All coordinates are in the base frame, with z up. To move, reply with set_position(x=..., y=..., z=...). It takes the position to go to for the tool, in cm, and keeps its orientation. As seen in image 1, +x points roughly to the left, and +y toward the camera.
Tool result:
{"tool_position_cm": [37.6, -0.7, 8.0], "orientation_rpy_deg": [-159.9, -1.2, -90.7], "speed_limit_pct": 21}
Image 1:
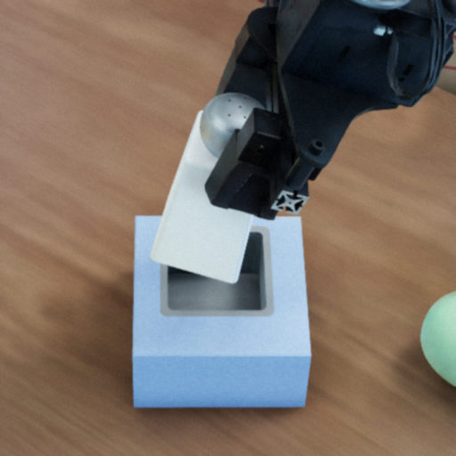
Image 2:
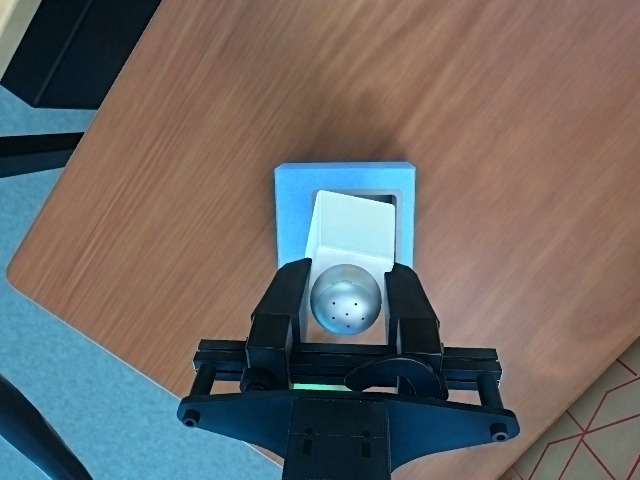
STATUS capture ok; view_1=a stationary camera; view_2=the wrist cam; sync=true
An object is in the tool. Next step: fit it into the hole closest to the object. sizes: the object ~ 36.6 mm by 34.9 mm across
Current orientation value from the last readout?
[-159.9, -1.2, -90.7]
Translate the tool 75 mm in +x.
set_position(x=45.1, y=-0.7, z=8.0)
